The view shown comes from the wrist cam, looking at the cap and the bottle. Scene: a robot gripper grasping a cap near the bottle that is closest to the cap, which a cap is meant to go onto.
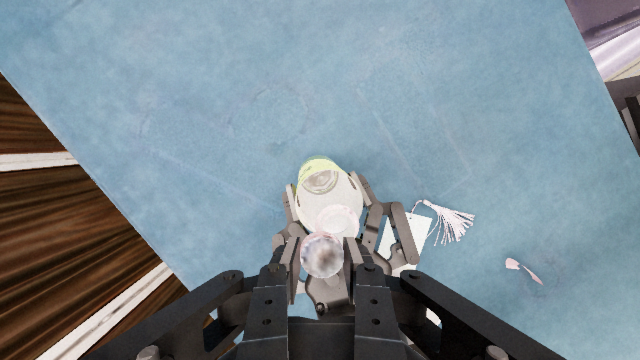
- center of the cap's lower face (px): (321, 252)
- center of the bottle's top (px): (338, 229)
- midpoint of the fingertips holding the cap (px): (321, 255)
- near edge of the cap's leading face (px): (318, 230)
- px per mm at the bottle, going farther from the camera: 1.4
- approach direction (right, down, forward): [-0.01, -0.16, 0.99]
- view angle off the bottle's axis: 21 degrees
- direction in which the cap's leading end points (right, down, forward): [0.01, -0.08, 1.00]
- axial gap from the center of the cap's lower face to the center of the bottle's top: 0.64 cm
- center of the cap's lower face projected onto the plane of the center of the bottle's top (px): (321, 247)

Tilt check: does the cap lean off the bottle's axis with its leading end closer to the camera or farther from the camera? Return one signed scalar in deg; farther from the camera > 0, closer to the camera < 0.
5

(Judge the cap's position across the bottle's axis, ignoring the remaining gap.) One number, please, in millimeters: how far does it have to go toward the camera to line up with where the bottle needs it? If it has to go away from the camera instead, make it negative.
+11.2 mm

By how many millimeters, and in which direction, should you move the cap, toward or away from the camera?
11.2 mm toward the camera

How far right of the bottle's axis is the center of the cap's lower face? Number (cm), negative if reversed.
-1.30

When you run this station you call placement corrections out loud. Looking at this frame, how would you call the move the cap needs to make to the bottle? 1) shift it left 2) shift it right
2
